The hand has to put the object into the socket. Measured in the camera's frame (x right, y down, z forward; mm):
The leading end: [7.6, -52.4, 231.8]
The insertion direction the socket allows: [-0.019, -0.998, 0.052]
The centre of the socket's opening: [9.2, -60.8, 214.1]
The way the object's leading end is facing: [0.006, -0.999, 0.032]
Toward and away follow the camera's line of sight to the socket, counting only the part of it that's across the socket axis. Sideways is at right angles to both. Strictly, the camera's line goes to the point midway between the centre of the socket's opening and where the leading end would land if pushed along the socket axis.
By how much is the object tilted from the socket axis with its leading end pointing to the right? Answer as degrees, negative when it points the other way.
1
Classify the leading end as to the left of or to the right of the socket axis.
Left
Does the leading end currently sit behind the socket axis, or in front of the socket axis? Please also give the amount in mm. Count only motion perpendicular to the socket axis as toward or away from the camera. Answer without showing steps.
Behind, 18.1 mm
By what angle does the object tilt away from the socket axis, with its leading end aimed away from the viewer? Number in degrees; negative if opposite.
-1
